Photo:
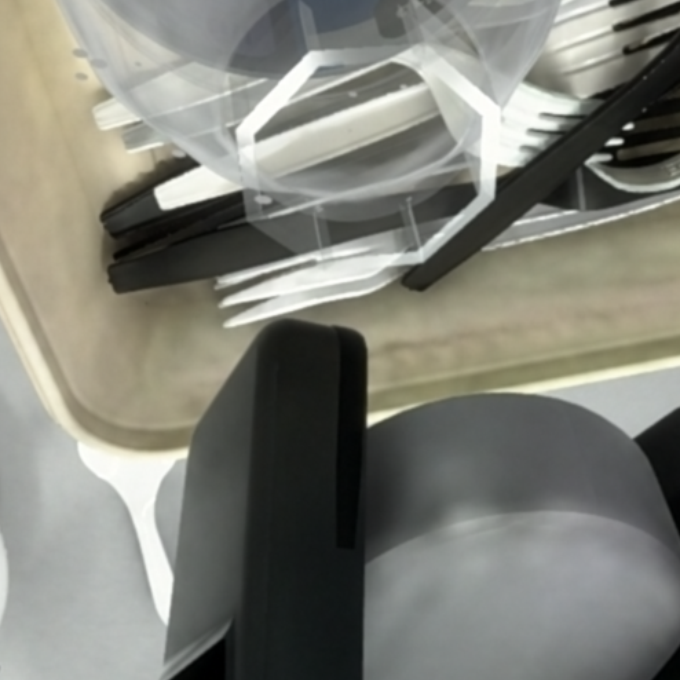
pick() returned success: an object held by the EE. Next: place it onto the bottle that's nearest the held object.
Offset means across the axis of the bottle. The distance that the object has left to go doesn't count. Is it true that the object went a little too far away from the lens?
Yes

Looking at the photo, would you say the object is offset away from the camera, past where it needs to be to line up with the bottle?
Yes

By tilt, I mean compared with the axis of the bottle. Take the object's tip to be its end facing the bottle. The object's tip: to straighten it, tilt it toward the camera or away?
Toward, by 3.2°.

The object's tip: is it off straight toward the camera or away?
Away, by 3.2°.
